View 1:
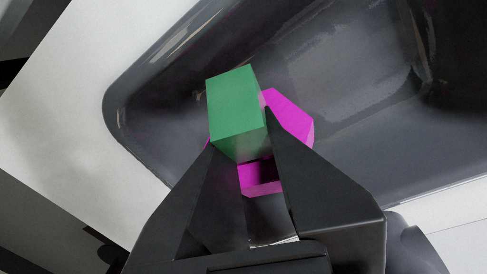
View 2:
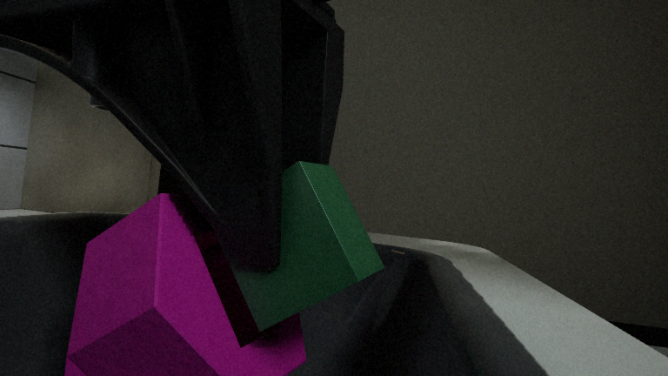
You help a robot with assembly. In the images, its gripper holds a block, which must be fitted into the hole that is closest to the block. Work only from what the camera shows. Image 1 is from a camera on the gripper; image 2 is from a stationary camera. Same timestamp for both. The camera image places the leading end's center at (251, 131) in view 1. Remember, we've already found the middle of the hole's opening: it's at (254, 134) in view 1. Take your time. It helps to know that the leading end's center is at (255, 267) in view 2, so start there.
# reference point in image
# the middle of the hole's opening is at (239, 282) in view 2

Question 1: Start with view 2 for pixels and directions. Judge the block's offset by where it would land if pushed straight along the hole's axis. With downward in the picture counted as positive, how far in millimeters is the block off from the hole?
-1.7 mm
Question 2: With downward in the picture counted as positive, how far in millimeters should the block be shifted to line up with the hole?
+1.7 mm
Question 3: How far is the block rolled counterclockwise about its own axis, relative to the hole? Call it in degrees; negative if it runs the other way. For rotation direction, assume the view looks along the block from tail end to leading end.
1
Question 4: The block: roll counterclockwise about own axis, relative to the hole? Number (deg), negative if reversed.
1
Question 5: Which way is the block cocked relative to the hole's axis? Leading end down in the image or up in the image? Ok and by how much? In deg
0 degrees
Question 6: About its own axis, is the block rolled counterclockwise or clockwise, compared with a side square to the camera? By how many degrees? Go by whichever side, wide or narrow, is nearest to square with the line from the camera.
Clockwise, 8 degrees
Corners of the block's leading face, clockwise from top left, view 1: (229, 112), (265, 101), (278, 153), (236, 164)
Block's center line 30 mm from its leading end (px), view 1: (235, 106)
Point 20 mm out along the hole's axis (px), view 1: (245, 120)
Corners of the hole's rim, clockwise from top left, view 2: (192, 232), (239, 228), (282, 327), (240, 348)
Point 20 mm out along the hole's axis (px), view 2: (286, 256)
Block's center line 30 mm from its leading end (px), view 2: (328, 226)
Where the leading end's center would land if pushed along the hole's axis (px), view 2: (237, 278)
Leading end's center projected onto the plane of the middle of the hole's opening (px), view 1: (255, 136)
